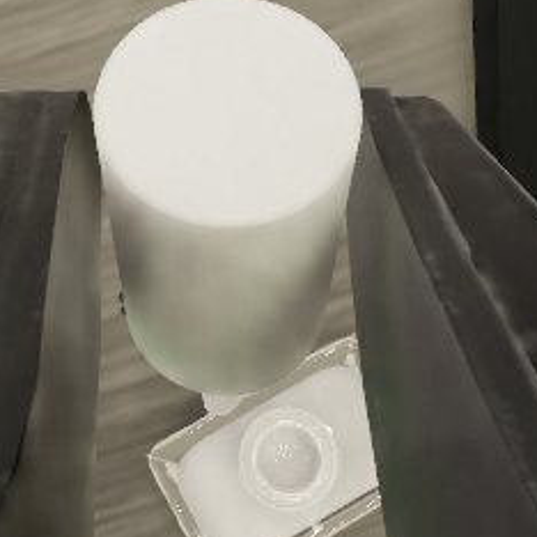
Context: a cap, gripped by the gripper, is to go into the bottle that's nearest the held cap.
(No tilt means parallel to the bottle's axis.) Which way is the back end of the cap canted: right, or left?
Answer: It's canted right.
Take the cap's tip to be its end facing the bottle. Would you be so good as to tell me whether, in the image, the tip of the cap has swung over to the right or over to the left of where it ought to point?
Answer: It has swung 3.7° over to the left.
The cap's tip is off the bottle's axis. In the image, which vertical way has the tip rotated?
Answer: Down
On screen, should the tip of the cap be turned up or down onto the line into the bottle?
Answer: up
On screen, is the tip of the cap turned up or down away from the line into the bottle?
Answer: down
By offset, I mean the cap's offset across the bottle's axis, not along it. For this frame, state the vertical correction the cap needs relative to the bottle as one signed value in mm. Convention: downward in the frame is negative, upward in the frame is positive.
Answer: -4.3 mm
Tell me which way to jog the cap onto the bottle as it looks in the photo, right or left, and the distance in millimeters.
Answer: Right, 5.9 millimeters
